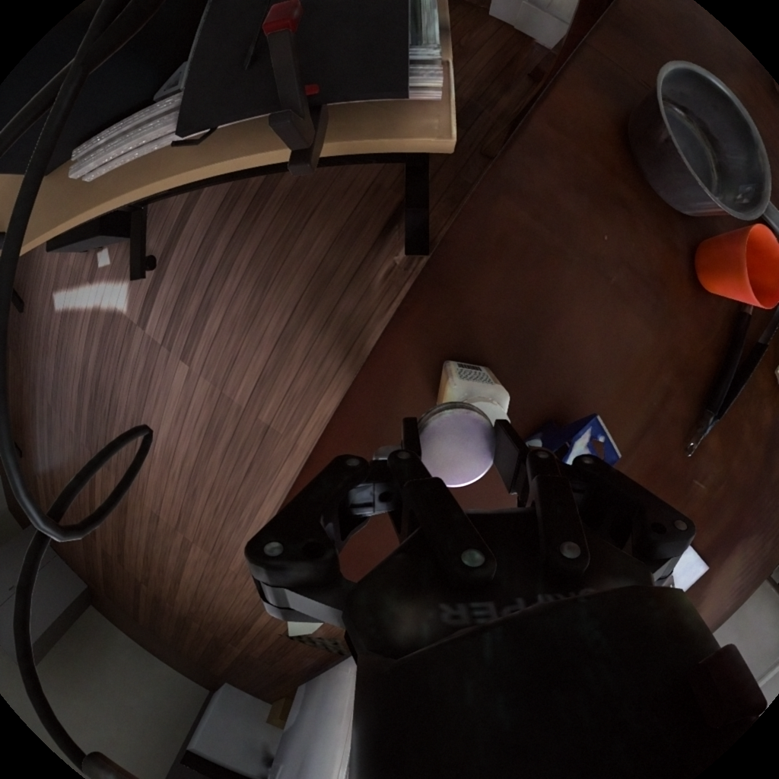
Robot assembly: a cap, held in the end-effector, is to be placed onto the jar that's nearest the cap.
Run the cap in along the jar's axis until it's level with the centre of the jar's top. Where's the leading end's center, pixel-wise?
[450, 423]

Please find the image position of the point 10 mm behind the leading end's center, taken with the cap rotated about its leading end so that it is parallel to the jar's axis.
[454, 450]

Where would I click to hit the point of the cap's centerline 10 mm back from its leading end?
[456, 449]

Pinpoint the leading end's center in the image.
[453, 442]

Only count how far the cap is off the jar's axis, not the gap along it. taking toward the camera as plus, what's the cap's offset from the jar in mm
+10.7 mm

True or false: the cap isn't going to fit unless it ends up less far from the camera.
False

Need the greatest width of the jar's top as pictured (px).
64

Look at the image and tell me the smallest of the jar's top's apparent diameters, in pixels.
57

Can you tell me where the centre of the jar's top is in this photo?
[479, 432]

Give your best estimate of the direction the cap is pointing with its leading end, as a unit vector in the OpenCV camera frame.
[0.02, -0.23, 0.97]

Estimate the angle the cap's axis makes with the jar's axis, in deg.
6
